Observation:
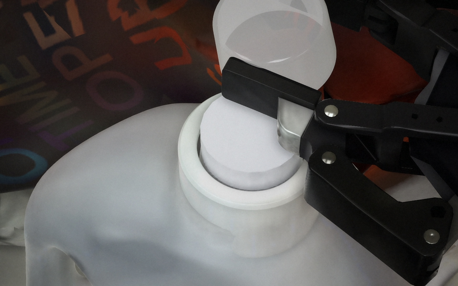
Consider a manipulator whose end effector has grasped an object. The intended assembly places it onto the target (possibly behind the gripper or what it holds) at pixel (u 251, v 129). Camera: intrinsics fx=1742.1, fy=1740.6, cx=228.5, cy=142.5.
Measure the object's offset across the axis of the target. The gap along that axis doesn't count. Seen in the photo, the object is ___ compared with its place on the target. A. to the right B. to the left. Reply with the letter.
A

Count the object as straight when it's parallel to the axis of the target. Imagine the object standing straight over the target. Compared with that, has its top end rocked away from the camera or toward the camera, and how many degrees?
Toward the camera, 2 degrees.

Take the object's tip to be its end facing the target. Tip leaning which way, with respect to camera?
Away from the camera.

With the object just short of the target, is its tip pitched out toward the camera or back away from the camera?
Back away from the camera

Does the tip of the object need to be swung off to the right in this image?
No.

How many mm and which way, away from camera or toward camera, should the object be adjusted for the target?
24 mm toward the camera.
